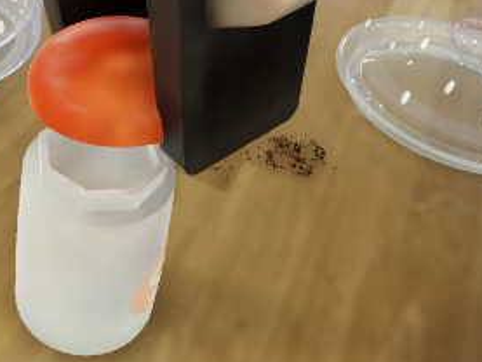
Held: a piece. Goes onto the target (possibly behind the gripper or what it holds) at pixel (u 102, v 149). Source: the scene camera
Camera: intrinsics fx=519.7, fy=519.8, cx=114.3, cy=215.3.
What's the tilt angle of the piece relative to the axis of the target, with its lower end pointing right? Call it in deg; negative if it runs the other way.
6
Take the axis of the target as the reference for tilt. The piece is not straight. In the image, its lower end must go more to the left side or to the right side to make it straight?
left
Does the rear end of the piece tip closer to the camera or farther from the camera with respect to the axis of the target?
Farther
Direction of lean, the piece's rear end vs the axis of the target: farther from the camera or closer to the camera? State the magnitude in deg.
4° farther
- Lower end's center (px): (119, 94)
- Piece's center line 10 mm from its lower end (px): (120, 35)
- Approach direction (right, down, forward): [-0.11, 0.64, 0.76]
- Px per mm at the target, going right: 5.6
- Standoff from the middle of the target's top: 12 mm
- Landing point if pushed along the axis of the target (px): (111, 148)
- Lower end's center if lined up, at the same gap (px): (109, 95)
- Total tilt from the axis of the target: 7°
